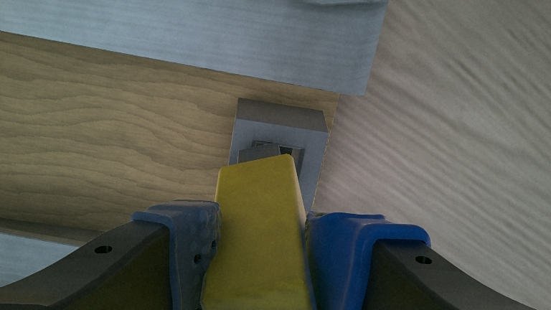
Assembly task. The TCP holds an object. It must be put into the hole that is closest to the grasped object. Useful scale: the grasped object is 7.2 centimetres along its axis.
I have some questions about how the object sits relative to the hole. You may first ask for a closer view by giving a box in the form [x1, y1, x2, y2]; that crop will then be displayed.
[190, 70, 350, 230]
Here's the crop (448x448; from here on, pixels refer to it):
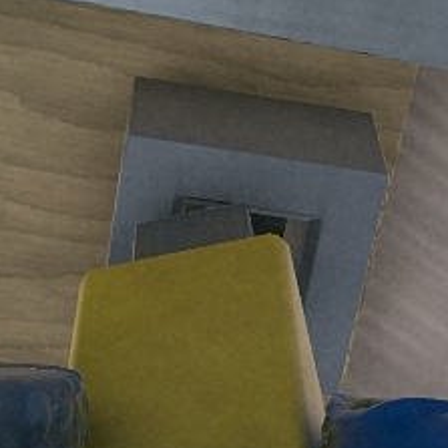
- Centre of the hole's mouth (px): (236, 272)
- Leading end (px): (202, 251)
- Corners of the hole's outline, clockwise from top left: (179, 199), (318, 220), (292, 341), (157, 322)
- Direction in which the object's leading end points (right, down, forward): [-0.03, -0.43, 0.90]
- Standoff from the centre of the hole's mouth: 0.6 mm
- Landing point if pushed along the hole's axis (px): (202, 248)

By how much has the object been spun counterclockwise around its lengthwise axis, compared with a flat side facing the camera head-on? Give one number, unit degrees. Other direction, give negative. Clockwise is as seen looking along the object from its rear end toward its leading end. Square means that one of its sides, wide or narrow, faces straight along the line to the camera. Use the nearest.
12

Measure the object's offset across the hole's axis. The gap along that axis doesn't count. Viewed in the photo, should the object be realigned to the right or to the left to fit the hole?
Right

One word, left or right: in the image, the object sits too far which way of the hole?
left

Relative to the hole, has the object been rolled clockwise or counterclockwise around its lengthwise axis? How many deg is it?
Counterclockwise, 22°

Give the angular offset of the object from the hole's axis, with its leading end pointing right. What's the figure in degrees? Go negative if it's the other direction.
0

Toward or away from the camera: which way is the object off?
Toward the camera

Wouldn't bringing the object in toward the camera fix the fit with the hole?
No
